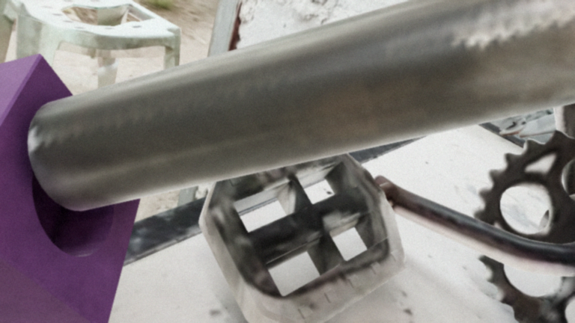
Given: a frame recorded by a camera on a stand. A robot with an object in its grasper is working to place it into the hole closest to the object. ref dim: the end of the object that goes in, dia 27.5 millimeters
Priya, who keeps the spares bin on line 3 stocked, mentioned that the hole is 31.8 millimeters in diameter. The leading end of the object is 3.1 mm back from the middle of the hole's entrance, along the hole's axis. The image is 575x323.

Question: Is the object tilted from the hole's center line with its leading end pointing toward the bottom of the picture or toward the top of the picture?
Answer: Down

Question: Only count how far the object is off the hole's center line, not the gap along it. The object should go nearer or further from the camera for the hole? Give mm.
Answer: Further, 4.1 mm.

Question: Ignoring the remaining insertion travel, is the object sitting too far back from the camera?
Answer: No.

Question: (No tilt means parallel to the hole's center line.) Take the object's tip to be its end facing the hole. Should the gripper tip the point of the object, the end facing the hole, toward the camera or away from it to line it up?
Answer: Toward the camera

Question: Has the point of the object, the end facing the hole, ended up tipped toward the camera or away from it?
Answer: Away from it
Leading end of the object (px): [70, 156]
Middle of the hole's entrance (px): [78, 194]
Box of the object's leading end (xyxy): [26, 101, 105, 211]
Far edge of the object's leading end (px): [103, 151]
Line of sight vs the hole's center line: 55°
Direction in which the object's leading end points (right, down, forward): [-0.95, 0.21, 0.22]
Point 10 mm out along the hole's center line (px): [112, 187]
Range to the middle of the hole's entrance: 13.1 cm
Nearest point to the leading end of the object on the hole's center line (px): [88, 192]
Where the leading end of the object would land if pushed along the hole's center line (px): [59, 158]
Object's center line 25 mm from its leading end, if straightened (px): [163, 137]
